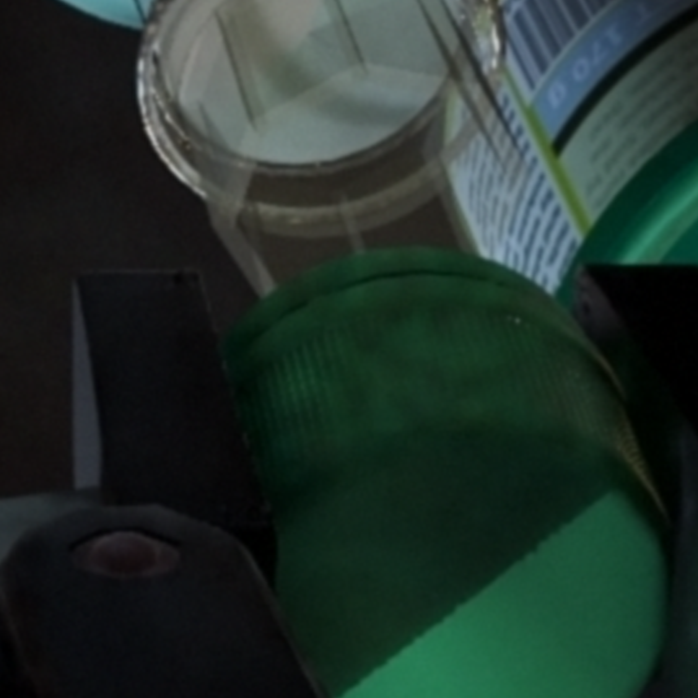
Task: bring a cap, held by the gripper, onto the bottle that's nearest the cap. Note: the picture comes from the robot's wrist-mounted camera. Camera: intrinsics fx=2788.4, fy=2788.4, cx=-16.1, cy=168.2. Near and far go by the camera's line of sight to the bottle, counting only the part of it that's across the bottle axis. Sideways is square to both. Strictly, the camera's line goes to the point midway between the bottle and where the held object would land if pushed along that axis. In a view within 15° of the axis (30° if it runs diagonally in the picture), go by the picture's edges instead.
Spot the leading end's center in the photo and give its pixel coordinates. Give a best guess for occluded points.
[395, 428]
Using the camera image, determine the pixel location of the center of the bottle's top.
[371, 200]
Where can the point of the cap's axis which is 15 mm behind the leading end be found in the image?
[440, 574]
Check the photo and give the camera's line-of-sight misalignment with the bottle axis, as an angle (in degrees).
34.7°
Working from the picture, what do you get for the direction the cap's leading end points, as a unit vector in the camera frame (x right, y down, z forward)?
[-0.03, -0.45, 0.89]
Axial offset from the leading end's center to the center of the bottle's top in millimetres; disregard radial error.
20.6 mm
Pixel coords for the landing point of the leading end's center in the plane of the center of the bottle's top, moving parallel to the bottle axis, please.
[331, 239]
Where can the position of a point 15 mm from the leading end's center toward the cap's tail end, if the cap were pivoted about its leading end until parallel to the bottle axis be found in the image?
[452, 594]
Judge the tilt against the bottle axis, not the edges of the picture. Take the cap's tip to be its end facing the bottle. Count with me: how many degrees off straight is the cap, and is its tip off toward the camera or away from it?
5.9 degrees, away from the camera.
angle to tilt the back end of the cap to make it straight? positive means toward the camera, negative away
-5.9°
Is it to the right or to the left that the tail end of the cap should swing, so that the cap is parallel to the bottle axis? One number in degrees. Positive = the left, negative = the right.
-0.8
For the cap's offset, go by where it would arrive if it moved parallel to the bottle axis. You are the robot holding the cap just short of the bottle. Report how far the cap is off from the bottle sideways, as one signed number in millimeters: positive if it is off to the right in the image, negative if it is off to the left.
-3.3 mm
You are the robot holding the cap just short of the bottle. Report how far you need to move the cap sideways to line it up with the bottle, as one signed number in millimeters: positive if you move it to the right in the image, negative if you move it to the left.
+3.3 mm
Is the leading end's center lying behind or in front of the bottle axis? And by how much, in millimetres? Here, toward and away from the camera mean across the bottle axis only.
Behind, 1.9 mm
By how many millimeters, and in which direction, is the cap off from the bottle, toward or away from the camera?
1.9 mm away from the camera
